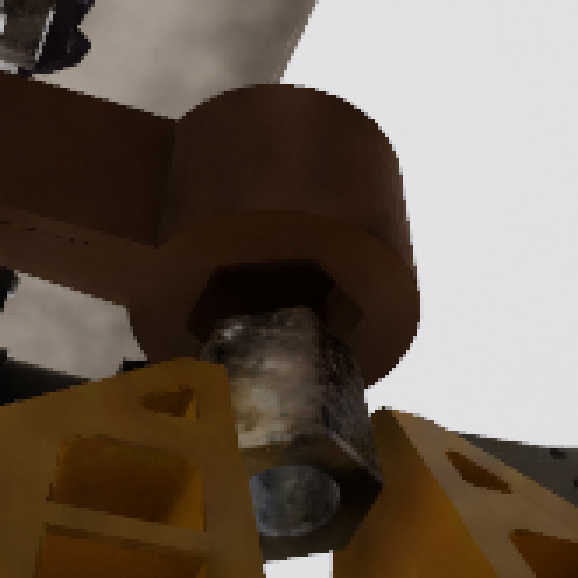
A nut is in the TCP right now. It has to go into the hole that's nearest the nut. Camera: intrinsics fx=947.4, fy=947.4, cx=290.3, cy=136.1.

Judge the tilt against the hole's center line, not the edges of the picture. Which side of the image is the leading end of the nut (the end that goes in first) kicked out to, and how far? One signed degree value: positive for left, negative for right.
5°
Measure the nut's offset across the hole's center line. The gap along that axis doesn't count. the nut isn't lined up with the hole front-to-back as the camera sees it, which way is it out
back, away from the camera
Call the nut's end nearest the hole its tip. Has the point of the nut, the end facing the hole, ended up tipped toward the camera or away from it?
Away from it
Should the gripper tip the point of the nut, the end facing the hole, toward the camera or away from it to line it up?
Toward the camera
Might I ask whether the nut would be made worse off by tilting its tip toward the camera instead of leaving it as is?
No
